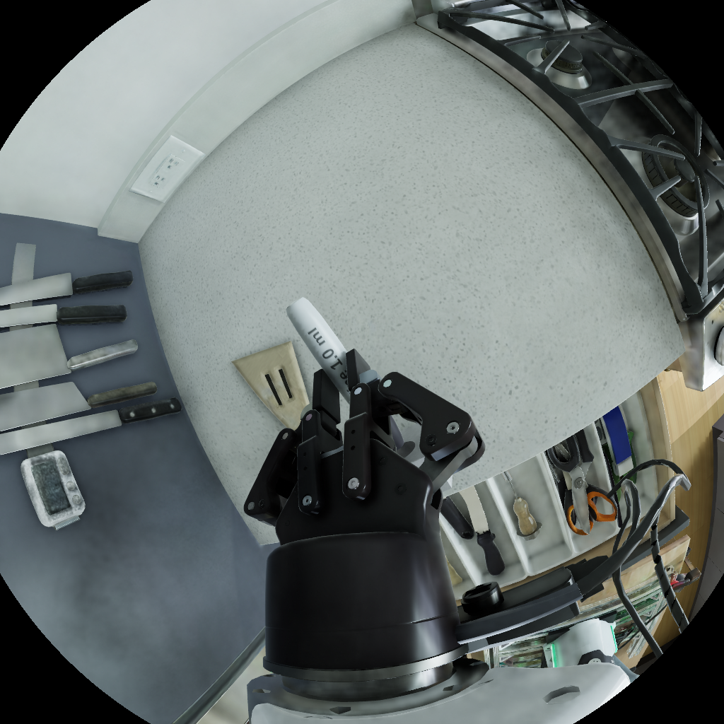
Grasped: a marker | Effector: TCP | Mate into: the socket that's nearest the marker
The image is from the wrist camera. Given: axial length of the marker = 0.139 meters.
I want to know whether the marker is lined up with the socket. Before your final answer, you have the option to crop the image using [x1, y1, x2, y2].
[350, 390, 450, 490]
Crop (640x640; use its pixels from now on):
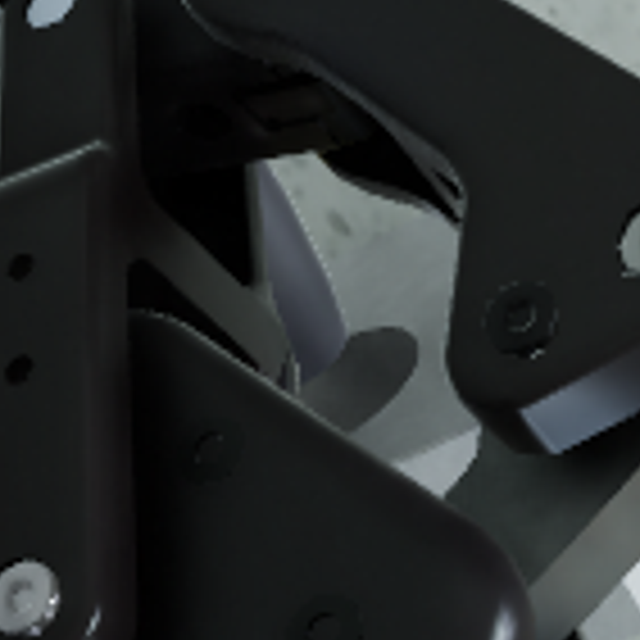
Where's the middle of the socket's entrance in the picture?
[329, 392]
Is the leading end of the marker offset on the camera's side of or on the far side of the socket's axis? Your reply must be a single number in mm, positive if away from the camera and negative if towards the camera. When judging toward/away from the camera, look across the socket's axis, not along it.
-4.3
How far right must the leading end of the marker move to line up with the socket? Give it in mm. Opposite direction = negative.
0.0
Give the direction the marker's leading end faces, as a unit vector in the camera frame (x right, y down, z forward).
[0.54, 0.78, 0.31]
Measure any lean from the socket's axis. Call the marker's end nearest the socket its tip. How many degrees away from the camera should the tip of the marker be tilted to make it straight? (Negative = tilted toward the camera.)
-9°
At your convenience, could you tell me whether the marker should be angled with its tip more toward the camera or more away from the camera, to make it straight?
Toward
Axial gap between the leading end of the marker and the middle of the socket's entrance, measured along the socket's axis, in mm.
9.2 mm
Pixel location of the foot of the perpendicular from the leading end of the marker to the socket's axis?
[294, 342]
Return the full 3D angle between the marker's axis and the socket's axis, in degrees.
9°
